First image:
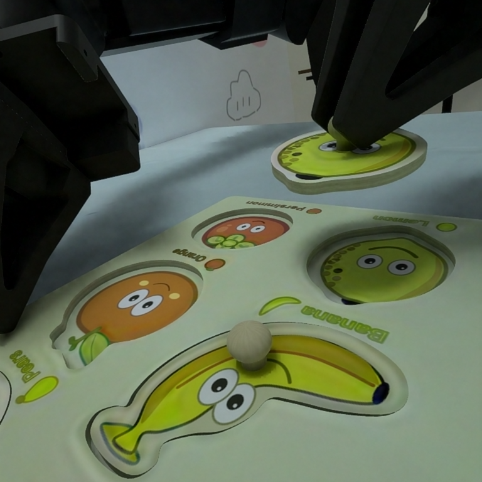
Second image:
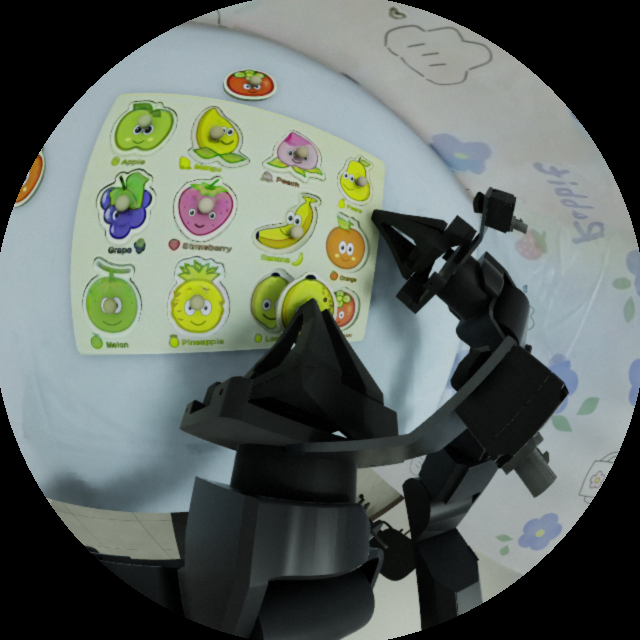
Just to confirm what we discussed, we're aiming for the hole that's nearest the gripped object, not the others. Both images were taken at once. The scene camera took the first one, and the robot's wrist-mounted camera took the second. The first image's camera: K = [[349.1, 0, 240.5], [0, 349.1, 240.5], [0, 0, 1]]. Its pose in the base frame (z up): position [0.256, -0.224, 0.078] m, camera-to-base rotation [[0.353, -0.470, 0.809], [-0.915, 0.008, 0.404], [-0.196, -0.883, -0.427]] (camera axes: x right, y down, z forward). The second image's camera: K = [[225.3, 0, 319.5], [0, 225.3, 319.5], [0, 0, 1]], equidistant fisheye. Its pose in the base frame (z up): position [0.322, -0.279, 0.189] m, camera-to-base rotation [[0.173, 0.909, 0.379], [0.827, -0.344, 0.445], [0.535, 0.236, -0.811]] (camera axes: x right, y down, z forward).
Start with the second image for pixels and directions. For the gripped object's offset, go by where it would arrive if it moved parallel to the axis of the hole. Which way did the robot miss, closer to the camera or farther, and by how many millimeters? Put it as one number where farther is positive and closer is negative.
+9.0 mm
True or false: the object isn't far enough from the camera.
False
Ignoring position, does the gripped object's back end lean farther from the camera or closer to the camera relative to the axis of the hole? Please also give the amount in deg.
closer, 7 degrees
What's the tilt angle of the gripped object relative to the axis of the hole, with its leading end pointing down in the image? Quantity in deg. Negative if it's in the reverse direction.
+1
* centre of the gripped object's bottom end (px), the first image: [344, 158]
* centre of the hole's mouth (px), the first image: [375, 258]
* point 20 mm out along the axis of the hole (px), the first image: [373, 209]
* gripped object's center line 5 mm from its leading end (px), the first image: [344, 144]
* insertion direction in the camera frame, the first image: [0.20, 0.88, 0.43]
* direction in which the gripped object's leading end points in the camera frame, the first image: [0.15, 0.84, 0.52]
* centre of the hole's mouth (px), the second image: [276, 302]
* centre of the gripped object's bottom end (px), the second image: [306, 310]
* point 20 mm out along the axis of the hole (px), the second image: [286, 306]
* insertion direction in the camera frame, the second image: [-0.54, -0.24, 0.81]
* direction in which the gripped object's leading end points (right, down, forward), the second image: [-0.45, -0.19, 0.87]
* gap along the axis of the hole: 37.7 mm
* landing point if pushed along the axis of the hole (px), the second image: [286, 302]
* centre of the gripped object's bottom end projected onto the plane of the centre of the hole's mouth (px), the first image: [351, 254]
